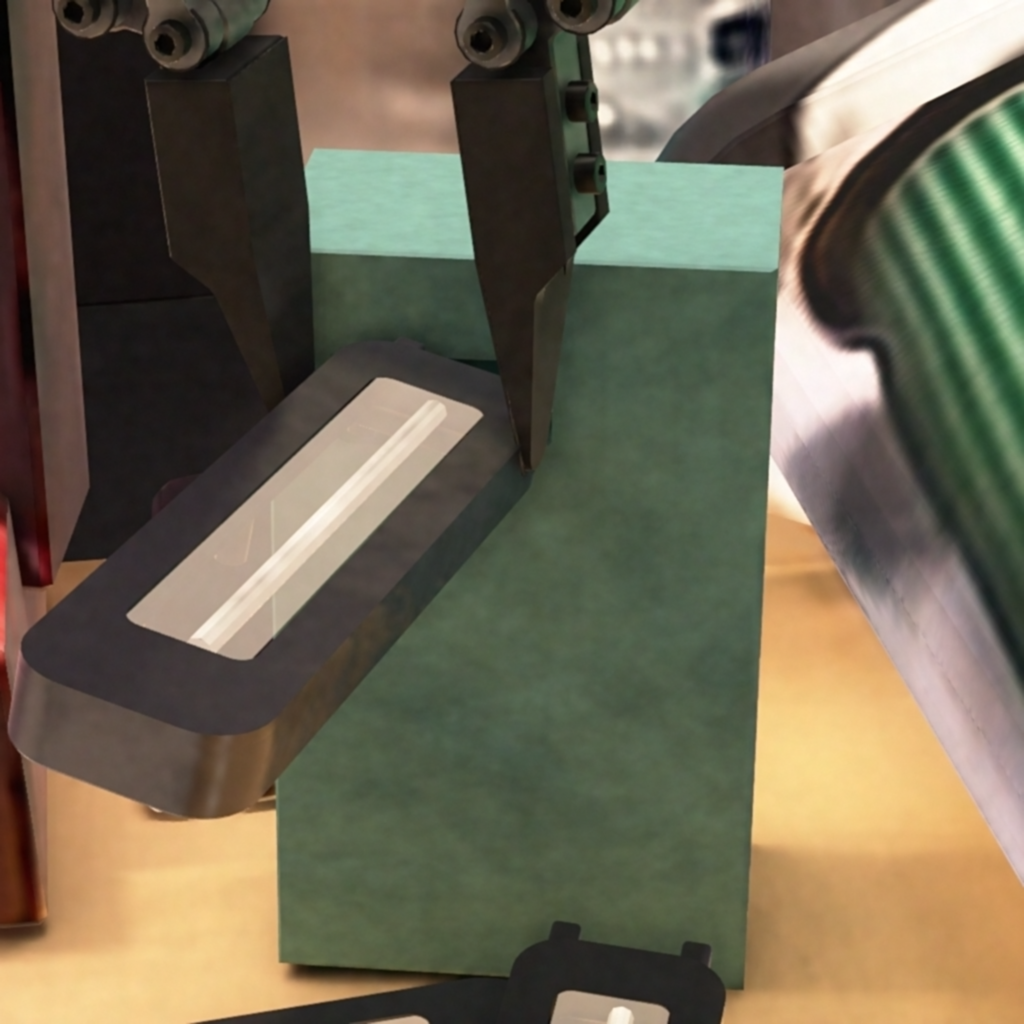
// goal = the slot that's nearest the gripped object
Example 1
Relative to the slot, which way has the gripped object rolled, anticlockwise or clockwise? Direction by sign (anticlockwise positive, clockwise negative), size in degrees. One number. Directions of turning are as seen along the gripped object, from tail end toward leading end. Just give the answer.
-11.3

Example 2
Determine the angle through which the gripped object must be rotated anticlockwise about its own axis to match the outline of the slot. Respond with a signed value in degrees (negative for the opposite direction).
11.3

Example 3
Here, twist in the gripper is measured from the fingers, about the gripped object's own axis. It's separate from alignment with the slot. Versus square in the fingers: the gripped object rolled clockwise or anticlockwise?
Clockwise

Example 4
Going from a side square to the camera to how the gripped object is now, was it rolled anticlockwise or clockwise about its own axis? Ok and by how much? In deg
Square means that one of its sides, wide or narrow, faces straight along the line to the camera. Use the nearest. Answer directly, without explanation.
Anticlockwise, 28.9°

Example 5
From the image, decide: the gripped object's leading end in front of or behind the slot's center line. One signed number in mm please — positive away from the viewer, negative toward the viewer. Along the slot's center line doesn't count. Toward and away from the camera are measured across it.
-6

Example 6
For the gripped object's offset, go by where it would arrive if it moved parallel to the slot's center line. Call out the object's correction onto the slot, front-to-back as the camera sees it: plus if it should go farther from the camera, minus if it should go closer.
+6 mm

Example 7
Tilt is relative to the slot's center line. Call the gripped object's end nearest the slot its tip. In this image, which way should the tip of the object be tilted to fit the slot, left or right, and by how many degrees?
Left, 13.2 degrees

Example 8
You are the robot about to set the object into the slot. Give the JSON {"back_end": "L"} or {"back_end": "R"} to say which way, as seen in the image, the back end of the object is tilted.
{"back_end": "L"}

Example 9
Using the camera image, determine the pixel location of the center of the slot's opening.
[440, 403]

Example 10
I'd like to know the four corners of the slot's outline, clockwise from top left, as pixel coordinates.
[329, 352], [553, 363], [551, 452], [330, 442]

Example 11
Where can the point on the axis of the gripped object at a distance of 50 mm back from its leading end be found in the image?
[344, 513]

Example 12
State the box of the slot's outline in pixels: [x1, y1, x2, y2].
[329, 352, 553, 452]

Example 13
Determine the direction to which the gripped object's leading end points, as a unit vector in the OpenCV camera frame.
[0.32, -0.37, 0.87]

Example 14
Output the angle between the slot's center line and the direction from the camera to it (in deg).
22.5°

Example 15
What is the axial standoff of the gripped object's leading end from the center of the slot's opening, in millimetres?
4 mm

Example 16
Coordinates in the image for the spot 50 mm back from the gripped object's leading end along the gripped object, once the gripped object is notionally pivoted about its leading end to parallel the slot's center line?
[432, 521]

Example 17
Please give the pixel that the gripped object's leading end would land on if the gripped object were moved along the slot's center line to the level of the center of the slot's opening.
[473, 375]
